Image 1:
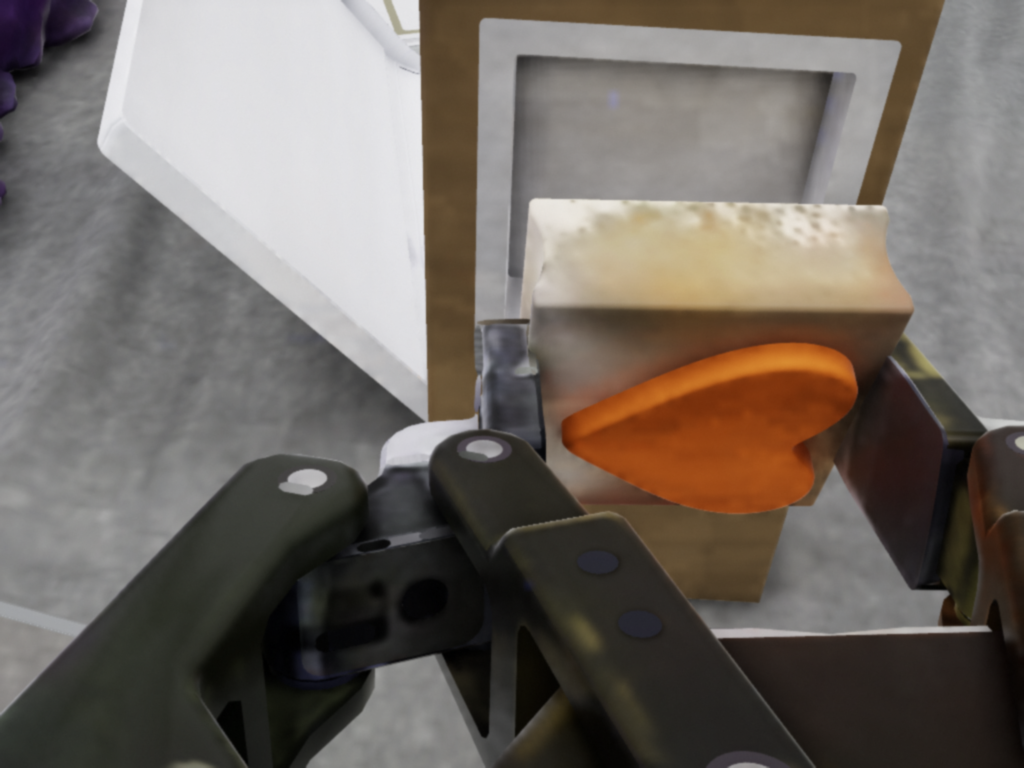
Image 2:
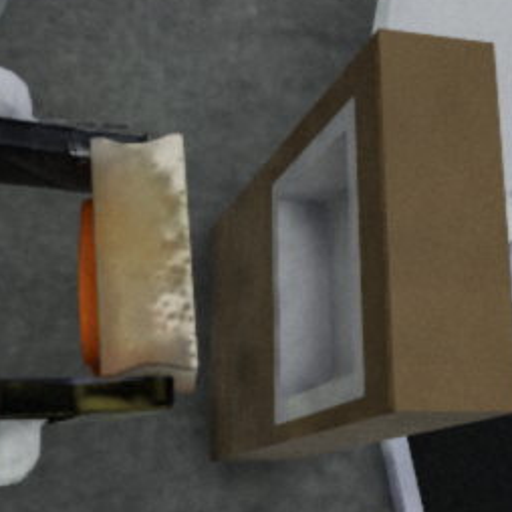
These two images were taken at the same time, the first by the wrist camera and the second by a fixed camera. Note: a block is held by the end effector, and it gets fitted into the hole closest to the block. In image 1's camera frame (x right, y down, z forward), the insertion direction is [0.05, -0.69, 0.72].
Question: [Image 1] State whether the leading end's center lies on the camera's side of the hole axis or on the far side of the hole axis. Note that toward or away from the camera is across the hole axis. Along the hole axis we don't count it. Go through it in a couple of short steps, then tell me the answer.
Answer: Image 1: leading end at (679, 317), hole at (663, 210)
Image 2: leading end at (189, 272), hole at (311, 274)
Let g be the gap along the axis, d the offset away from image 1's camera, and s the offset to the right in image 1
s ≈ 1.1 mm
In image 1 it looks 16.0 mm out along the axis: 0.58 g + 0.81 d = 16.0
In image 2 it looks 26.9 mm out along the axis: 0.96 g + 0.27 d - 0.12 s = 26.9
Solving: g = 28.3 mm, d = -0.5 mm
So: camera's side
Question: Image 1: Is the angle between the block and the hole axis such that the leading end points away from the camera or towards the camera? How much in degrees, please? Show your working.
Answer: If it were straight, the block would be seen about 41° from end-on
It's seen about 52° from end-on
Its rear end leans 52 - 41 = 11° away from the camera, so its leading end points towards the camera
So: 11° towards
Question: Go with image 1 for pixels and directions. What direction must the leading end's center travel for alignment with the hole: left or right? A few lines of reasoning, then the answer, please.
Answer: Leading end at (679, 317), hole at (663, 210)
Gap along the axis ≈ 28.5 mm
Pushed straight in, it lands at (670, 205)
Its miss has a component of 6.8 px right
Scale that way ≈ 6.03 px/mm
Offset = 6.8 / 6.03 = 1.1 mm
So: left
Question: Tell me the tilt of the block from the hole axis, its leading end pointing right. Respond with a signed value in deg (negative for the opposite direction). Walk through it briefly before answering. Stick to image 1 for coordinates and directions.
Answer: Leading end at (679, 317)
20 mm back along its center line: (693, 429)
If it were straight, that would be at (686, 412)
The difference has a component of 5.5 px right
At about 7.28 px/mm, that's 5.5 / 7.28 = 0.8 mm
Its rear end leans asin(0.8 / 20) = 2° that way, so its leading end points left
So: -2
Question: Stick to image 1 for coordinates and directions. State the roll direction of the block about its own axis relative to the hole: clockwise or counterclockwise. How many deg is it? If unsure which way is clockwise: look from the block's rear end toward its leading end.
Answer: 1° clockwise
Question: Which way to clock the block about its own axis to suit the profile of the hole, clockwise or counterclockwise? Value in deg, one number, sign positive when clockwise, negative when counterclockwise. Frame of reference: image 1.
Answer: -1
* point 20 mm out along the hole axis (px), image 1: (669, 285)
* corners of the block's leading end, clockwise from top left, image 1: (529, 195), (887, 202), (796, 412), (511, 409)
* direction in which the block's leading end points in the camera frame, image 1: [-0.02, -0.82, 0.58]
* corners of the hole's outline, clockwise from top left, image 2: (346, 128), (354, 372), (280, 401), (277, 198)
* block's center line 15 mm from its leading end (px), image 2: (119, 277)
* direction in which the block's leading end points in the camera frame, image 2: [0.98, -0.06, 0.19]
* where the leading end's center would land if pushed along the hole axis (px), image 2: (312, 277)
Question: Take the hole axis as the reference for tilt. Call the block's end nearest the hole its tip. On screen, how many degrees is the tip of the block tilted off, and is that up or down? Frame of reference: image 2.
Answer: 6°, up
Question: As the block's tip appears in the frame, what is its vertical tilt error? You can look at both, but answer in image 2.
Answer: Tip tilted up
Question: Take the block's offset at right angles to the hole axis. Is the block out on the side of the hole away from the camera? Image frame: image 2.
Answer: No
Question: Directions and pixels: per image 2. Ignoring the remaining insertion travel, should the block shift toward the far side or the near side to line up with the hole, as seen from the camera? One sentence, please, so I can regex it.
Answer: It should shift toward the far side.
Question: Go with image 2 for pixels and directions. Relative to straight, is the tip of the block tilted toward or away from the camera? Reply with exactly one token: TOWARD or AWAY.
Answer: TOWARD
